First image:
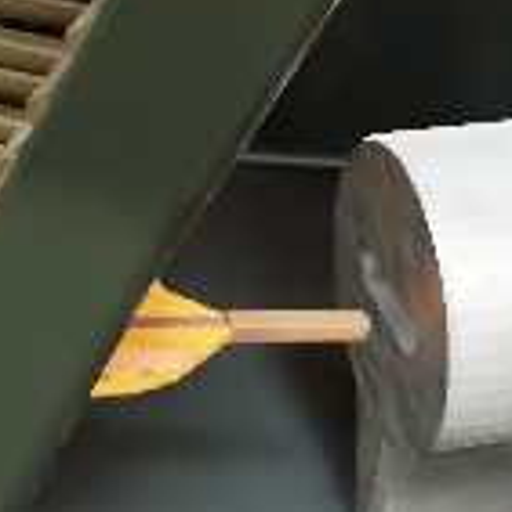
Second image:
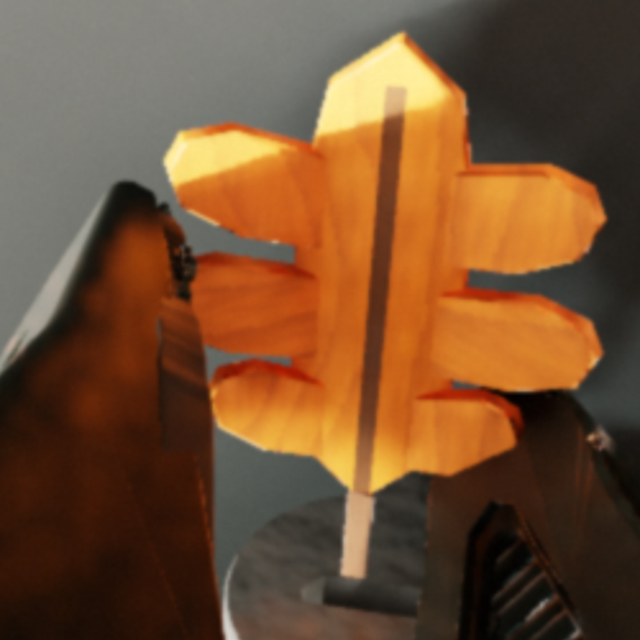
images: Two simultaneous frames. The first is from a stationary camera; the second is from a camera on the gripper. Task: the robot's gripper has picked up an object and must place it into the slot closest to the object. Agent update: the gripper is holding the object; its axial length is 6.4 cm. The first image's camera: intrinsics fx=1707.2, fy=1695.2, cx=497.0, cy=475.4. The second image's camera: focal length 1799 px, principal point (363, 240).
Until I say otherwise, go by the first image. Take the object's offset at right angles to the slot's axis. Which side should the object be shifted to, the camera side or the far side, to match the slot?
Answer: The far side, 1.7 mm.

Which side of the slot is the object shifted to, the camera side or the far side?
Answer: The camera side, 1.7 mm.

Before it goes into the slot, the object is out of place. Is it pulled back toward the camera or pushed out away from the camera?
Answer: Pulled back

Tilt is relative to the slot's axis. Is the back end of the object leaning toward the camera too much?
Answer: Yes

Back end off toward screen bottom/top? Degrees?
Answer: Toward screen top, 6.9°

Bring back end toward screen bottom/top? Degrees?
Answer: Toward screen bottom, 6.9°

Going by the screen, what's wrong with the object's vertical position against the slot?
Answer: It's low

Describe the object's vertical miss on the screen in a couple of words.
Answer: Too far down
